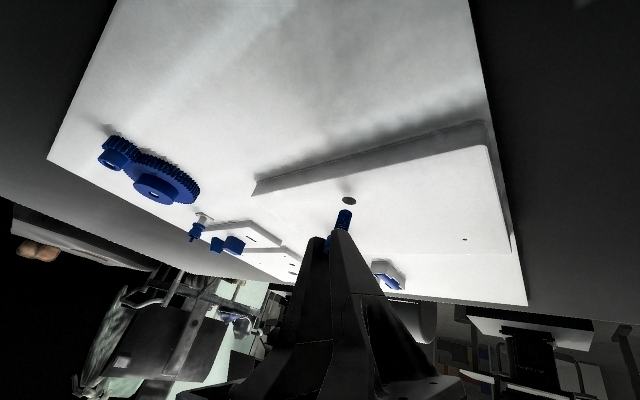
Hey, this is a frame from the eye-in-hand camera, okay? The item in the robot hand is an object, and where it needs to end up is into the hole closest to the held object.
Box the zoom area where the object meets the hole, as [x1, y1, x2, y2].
[310, 170, 410, 270]
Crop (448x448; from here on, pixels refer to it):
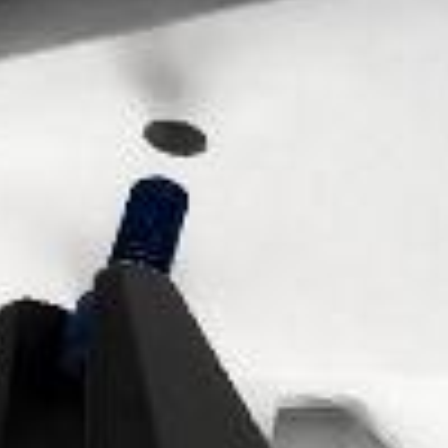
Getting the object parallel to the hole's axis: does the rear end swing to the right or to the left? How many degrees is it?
Right, 2 degrees
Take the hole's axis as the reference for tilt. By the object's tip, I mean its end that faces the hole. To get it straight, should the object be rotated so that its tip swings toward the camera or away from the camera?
Toward the camera
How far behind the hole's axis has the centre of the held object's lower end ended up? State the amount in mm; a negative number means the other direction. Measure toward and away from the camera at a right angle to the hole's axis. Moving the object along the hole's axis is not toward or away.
0
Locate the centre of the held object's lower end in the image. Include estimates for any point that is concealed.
[160, 193]
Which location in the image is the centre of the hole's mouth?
[175, 138]
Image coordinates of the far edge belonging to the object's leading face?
[156, 211]
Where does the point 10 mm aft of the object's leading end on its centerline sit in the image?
[143, 251]
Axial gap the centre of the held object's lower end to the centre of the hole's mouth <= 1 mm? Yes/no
No
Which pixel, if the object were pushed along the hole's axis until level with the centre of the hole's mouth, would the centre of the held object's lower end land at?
[173, 138]
